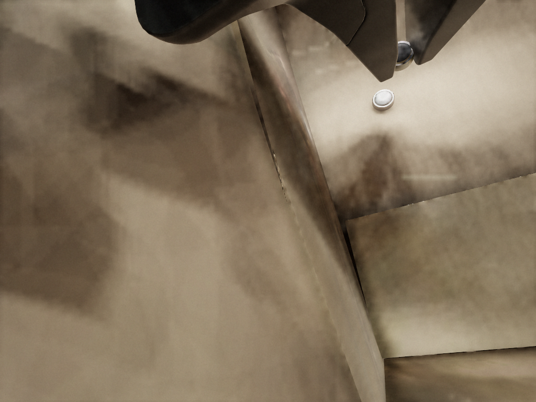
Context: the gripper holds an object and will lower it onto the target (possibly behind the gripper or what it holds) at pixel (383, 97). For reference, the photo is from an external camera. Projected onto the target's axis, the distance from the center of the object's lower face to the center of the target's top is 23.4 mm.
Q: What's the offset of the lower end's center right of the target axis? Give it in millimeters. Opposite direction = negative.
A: 4.2
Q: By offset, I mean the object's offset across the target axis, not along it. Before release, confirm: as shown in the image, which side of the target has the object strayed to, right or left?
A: Right
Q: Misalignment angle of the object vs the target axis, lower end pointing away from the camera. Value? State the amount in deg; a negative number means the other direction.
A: 4.3
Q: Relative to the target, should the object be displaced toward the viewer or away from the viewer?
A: Away from the viewer
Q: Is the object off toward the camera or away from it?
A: toward
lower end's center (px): [398, 59]
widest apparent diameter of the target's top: 23 px
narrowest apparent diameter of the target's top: 18 px
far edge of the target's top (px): [383, 88]
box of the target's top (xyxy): [372, 88, 394, 106]
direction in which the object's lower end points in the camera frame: [0.40, 0.10, 0.91]
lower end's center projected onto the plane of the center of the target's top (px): [394, 97]
